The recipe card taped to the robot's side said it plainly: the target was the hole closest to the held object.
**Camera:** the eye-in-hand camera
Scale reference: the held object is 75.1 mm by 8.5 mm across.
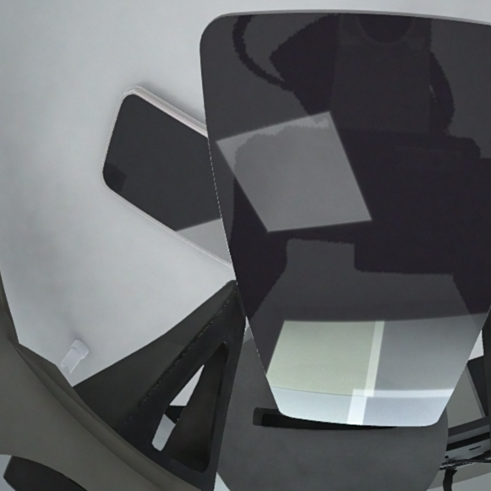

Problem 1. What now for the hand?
Swing the held object's rear end 13 deg toward the bottom of the picture, pivoting on its leading end. Twist it 6 deg anticlockwise, as seen from its rear end. Move the held object 19 mm to the left. Then guide it straight in.
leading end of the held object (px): (358,417)
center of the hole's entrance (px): (323,420)
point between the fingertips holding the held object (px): (365,304)
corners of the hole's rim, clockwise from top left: (253,406), (395,409), (396,428), (252,425)
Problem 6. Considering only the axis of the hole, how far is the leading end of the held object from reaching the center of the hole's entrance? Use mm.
Unclear from nearly end-on: roughly 16 to 37 mm. A side view would settle it.
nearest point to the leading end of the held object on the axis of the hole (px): (320,414)
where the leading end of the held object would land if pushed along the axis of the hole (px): (358,423)
